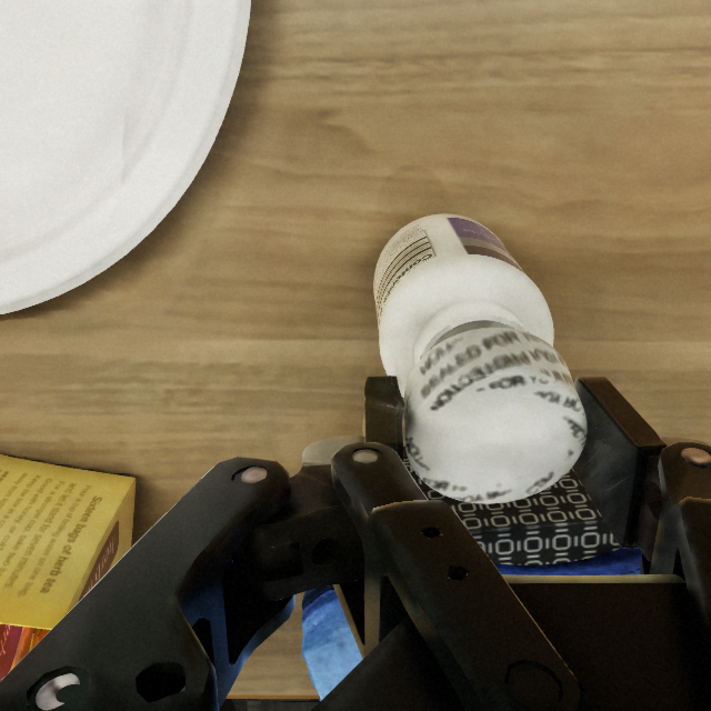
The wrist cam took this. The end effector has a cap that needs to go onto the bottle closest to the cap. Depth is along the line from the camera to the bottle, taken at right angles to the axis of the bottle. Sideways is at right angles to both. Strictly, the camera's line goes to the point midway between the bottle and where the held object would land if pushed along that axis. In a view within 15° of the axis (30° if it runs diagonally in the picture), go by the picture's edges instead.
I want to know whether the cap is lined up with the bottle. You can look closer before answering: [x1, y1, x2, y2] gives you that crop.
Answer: [350, 220, 650, 520]
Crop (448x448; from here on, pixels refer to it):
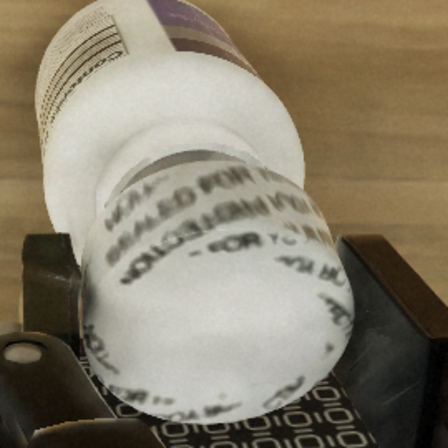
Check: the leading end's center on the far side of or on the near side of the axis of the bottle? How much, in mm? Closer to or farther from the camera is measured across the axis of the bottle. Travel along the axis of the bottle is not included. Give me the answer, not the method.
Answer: 0.3 mm to the far side
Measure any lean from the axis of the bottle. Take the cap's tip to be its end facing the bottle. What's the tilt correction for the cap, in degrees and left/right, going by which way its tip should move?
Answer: 6° left
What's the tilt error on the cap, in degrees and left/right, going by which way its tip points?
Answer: 6° right
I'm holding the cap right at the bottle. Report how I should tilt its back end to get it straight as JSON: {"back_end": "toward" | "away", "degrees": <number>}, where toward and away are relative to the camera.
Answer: {"back_end": "toward", "degrees": 15}
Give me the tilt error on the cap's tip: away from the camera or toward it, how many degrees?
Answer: Toward the camera, 15°
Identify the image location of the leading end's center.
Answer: [204, 255]
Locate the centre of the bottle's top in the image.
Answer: [194, 233]
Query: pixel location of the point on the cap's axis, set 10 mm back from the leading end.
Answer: [214, 301]
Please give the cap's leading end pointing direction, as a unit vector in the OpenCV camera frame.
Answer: [-0.01, -0.62, 0.79]
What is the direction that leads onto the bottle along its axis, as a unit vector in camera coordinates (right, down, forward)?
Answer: [0.00, -0.38, 0.93]
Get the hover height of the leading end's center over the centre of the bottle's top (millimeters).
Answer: 8.0
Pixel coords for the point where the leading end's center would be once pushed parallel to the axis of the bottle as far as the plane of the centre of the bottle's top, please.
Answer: [195, 234]
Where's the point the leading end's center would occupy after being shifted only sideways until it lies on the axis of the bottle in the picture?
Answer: [203, 254]
